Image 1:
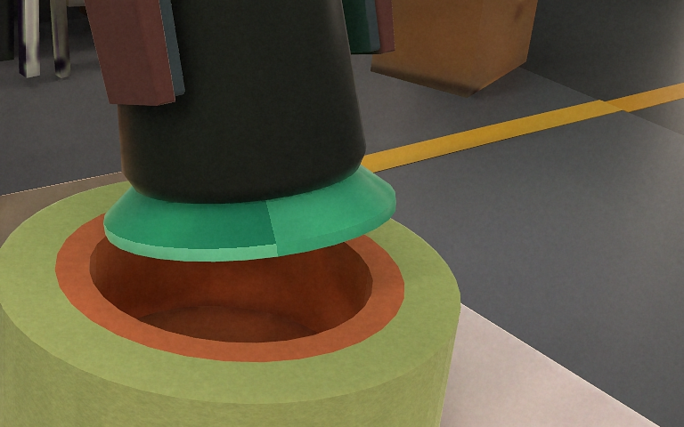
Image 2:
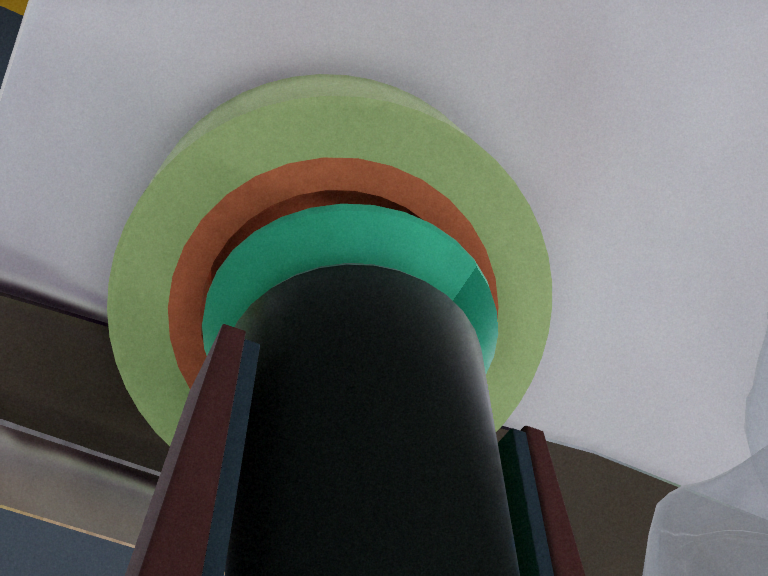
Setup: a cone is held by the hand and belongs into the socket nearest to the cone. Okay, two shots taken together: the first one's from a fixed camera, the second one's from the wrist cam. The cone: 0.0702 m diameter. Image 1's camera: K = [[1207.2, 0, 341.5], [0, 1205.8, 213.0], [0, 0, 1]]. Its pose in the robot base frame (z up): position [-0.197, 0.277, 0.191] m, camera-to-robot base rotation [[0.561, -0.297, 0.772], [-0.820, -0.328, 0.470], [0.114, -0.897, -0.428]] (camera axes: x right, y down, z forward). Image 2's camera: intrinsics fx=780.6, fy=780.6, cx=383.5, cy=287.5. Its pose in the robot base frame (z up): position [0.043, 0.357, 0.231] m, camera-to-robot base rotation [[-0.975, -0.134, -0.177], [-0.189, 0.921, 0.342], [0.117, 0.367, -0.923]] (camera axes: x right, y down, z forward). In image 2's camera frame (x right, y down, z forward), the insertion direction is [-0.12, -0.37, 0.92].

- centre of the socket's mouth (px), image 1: (232, 268)
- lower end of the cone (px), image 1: (251, 214)
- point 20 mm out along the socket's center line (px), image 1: (239, 196)
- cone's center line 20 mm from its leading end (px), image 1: (243, 134)
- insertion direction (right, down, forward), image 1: [-0.11, 0.90, 0.43]
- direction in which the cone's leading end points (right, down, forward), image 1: [0.07, 0.96, 0.28]
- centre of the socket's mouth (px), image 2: (337, 322)
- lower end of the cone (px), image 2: (351, 333)
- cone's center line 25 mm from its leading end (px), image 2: (352, 406)
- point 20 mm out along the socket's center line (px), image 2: (342, 356)
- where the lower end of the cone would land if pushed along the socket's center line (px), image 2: (345, 304)
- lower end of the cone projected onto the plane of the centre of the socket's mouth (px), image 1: (245, 277)
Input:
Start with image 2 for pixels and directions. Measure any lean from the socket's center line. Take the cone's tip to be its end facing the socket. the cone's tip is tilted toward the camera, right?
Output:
yes
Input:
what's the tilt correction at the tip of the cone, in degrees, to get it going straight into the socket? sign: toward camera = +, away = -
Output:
-13°
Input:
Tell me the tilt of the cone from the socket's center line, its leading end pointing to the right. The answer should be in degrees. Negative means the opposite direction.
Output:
6
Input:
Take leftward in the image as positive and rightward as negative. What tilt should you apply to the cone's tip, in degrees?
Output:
6°
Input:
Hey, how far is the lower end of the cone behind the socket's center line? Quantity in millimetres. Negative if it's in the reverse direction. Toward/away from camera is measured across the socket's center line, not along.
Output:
-4.5
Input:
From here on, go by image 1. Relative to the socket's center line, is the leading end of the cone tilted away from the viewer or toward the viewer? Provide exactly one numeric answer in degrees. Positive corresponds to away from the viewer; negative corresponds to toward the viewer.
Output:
-9
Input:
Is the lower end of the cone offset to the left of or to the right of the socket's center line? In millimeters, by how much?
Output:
3.4 mm right
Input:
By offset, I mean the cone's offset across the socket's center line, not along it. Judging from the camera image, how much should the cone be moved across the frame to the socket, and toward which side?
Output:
3.4 mm toward the left
